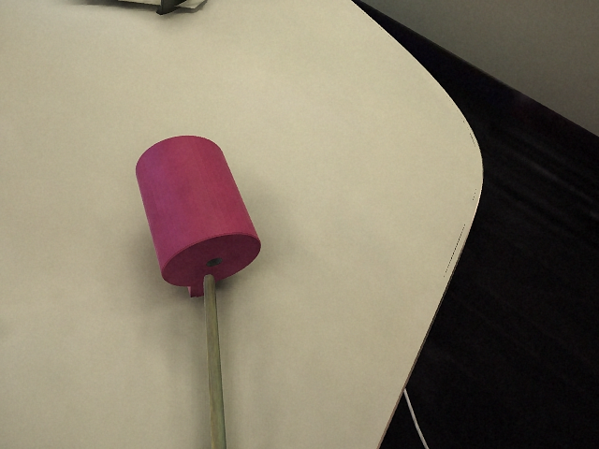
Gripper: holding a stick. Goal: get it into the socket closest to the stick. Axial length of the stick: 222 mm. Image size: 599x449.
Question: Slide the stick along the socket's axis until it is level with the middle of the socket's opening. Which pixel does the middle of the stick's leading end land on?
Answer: [207, 270]
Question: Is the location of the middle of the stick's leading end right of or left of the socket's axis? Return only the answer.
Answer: left
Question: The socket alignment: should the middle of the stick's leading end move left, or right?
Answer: right
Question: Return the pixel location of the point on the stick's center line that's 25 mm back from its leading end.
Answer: [212, 336]
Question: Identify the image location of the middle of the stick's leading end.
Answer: [208, 275]
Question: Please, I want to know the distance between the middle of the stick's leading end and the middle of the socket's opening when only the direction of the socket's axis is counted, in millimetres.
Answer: 2 mm
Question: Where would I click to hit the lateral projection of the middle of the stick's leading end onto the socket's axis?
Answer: [216, 267]
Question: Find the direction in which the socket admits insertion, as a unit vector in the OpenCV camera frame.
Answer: [-0.40, -0.81, 0.43]
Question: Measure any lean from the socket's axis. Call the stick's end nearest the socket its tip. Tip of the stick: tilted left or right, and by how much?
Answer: Right by 13°
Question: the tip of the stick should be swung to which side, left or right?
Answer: left
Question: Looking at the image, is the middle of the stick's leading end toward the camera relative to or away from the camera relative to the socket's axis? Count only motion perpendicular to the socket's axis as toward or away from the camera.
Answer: away
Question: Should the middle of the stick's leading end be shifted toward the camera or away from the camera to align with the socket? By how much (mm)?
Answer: toward, 5 mm
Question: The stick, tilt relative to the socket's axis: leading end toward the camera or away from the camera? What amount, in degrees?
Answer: toward, 1°
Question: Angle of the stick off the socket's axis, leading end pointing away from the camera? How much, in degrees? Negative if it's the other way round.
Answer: -1
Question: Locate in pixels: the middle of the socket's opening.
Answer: [214, 262]
